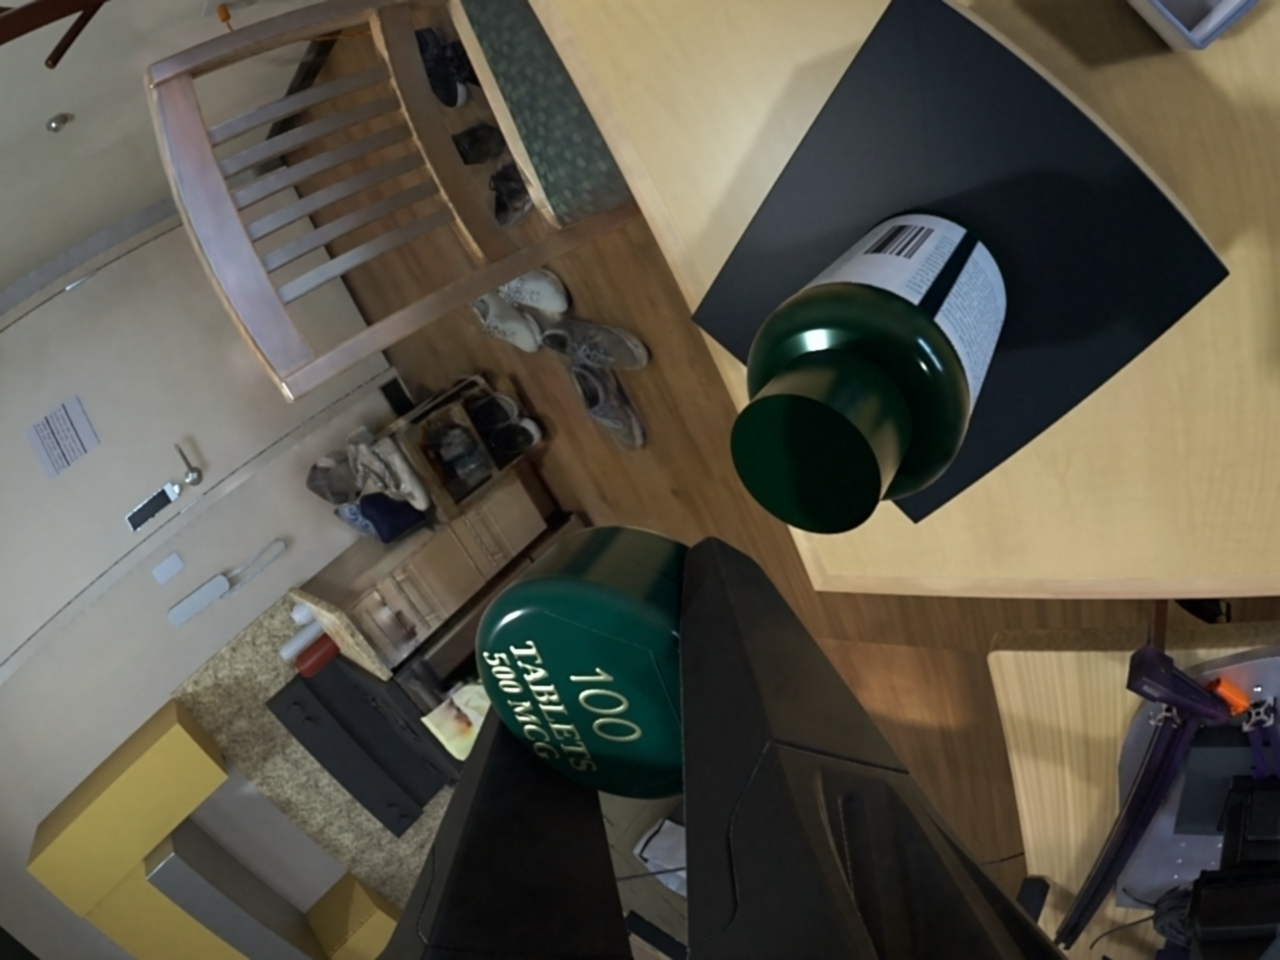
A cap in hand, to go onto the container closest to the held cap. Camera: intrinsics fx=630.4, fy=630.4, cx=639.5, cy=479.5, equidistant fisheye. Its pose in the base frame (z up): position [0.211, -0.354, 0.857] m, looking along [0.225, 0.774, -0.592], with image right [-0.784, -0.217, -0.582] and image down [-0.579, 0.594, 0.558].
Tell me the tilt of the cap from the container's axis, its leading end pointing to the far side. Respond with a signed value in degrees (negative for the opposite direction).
+21
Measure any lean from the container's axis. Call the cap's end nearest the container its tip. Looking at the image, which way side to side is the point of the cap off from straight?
Left
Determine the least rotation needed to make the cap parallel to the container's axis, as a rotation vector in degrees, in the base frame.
[-20, 6, 0]
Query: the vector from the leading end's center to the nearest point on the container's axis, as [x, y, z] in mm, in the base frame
[-4.1, -9.1, 0.0]
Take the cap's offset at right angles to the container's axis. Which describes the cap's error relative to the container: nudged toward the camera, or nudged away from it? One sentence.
It's nudged away from the camera.
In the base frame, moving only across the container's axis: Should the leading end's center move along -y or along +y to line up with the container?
-y
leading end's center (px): x=641, y=636
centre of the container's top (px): x=802, y=468
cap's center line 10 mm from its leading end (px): x=614, y=675
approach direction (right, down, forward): [0.58, -0.56, 0.59]
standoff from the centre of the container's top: 0.042 m
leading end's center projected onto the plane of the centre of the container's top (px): x=766, y=484
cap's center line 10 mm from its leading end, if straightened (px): x=602, y=681
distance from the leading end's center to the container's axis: 0.010 m
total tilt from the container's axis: 21°
